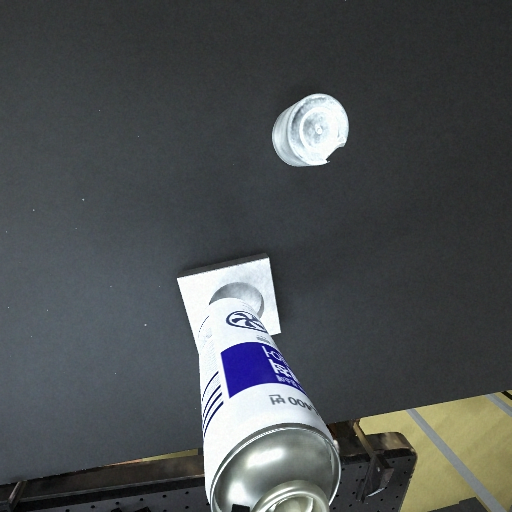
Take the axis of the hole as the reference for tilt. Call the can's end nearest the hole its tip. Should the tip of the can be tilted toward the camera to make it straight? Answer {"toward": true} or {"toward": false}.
{"toward": true}

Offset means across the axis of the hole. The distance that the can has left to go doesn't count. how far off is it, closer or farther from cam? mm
closer, 4.2 mm

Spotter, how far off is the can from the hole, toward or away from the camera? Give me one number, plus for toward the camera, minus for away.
+4.2 mm

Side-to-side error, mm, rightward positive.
-12.9 mm

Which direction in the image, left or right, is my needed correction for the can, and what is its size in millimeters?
Right, 12.9 mm

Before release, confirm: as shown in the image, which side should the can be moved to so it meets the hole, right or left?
Right

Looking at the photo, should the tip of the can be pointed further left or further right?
It should be pointed further right.
